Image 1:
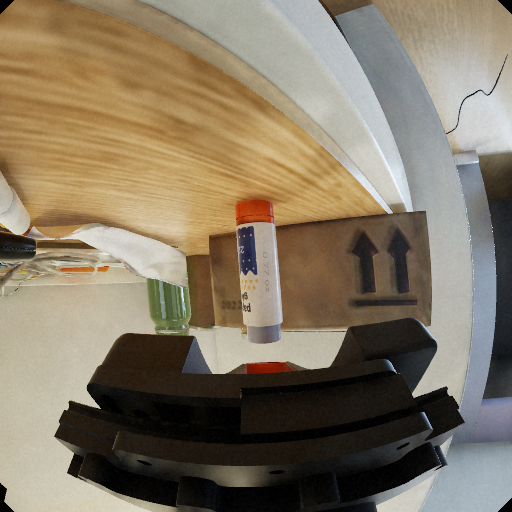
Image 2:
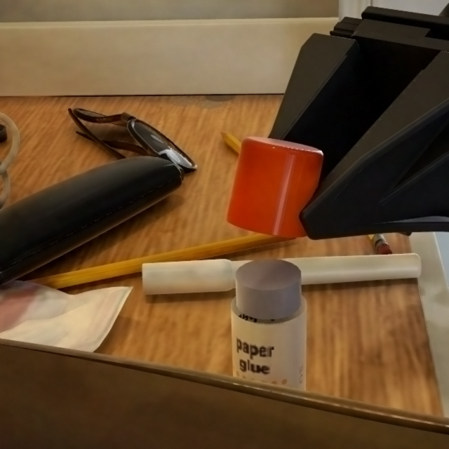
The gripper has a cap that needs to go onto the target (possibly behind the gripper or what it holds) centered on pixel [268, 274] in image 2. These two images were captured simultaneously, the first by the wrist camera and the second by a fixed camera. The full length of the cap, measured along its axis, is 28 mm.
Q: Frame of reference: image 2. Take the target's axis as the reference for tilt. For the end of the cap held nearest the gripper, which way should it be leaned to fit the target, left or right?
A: left
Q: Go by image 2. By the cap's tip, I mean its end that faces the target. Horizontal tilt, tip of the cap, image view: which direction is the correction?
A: Right
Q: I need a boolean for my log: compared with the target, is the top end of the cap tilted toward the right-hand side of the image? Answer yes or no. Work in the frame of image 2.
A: yes
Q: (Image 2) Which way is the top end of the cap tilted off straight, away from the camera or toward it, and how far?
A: Away from the camera, 16 degrees
